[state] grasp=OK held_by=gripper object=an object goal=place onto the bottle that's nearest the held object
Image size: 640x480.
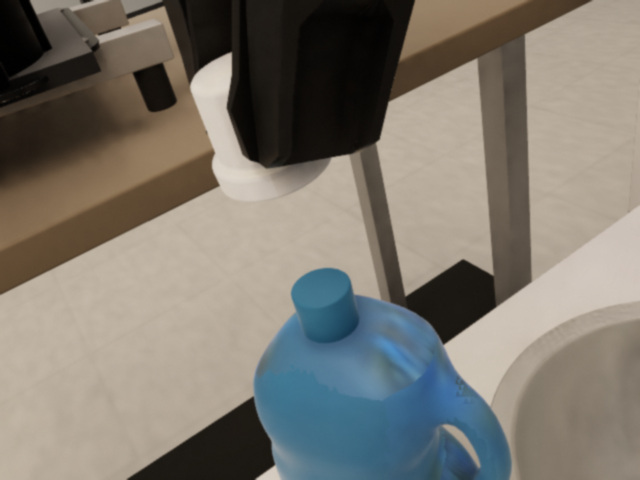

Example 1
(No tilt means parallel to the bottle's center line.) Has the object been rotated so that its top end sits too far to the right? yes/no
no

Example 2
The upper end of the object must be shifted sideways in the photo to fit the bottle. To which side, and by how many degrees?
Right, 4.1°

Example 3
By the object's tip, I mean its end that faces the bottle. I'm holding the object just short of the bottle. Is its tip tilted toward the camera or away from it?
Away from the camera.

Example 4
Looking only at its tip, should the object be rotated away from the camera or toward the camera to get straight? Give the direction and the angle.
Toward the camera, 3.4°

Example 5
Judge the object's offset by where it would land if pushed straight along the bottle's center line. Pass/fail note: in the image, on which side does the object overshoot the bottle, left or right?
Left

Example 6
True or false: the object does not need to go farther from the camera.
False
